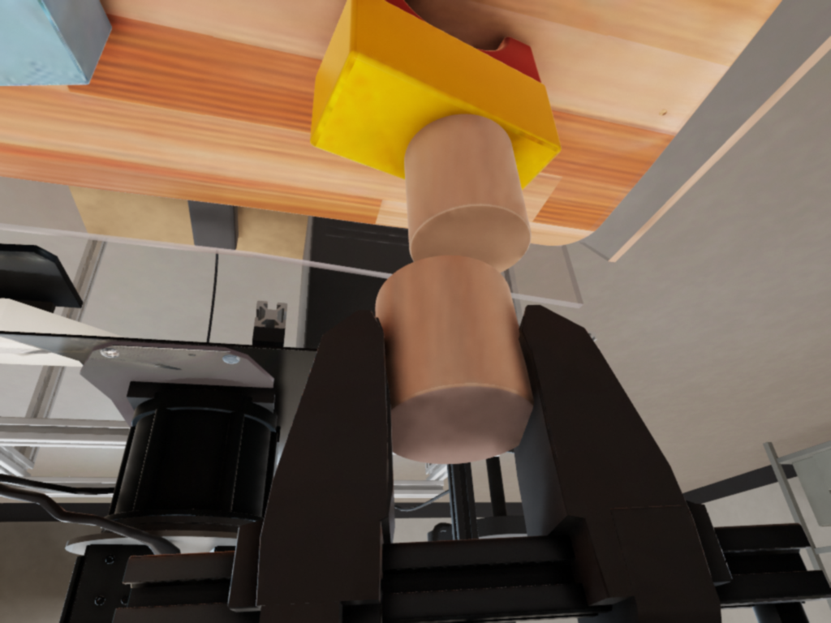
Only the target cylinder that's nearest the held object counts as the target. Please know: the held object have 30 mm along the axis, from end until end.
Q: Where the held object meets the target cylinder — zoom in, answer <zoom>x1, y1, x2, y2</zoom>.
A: <zoom>230, 150, 610, 530</zoom>
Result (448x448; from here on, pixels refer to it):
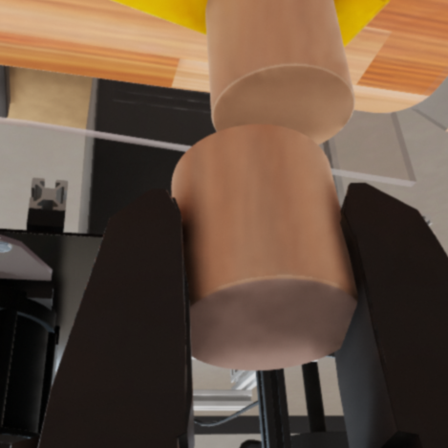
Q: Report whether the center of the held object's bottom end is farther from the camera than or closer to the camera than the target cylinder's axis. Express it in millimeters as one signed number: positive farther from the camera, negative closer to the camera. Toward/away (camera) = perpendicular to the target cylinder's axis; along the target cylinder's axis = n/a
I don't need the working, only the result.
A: -2.2
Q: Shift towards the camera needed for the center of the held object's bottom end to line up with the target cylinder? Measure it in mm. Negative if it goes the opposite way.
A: -2.2
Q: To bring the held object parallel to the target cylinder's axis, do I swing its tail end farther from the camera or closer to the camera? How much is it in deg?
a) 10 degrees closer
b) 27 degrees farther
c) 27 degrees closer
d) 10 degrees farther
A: d
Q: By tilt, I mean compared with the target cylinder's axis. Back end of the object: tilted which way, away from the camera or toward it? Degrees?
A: Toward the camera, 10°
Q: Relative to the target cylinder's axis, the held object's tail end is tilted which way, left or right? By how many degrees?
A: right, 2 degrees
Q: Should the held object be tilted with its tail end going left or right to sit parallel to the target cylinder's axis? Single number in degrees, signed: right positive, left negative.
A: -2
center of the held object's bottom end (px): (250, 180)
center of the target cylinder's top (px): (283, 115)
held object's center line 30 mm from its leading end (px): (268, 328)
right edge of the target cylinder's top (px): (356, 105)
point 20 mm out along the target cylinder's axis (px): (295, 201)
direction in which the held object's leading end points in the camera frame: [-0.06, -0.75, 0.66]
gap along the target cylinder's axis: 15.8 mm
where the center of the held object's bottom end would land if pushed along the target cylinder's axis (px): (244, 113)
